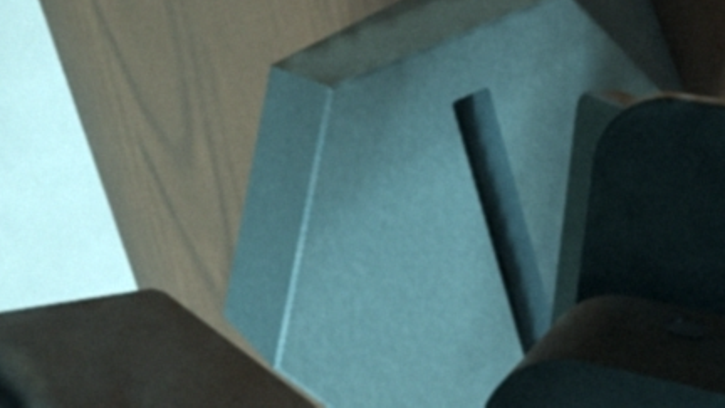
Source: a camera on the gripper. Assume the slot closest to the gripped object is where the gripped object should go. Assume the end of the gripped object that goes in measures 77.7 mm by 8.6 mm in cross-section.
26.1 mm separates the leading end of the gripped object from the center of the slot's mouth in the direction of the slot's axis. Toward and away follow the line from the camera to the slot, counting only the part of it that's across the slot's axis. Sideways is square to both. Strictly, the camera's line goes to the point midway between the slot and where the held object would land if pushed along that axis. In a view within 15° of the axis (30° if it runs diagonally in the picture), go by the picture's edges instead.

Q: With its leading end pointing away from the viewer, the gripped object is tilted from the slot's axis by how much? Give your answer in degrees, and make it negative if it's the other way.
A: 4
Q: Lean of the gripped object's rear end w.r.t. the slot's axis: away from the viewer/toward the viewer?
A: toward
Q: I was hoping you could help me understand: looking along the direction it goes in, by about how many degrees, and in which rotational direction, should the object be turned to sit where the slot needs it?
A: 22° counterclockwise
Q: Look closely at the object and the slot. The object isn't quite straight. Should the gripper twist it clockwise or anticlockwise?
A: anticlockwise
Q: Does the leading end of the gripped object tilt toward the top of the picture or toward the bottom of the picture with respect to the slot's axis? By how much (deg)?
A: 6 degrees up
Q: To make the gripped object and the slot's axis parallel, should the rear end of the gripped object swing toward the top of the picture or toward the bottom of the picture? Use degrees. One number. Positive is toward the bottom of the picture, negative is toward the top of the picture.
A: -6
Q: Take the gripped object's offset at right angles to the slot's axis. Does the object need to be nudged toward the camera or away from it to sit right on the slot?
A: Away from it
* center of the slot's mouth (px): (514, 251)
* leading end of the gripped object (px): (574, 266)
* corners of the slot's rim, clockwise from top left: (451, 102), (488, 86), (570, 386), (537, 404)
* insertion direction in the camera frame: [-0.45, -0.15, 0.88]
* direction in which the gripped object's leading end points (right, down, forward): [-0.34, -0.20, 0.92]
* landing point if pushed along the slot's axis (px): (511, 235)
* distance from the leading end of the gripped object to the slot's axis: 4 mm
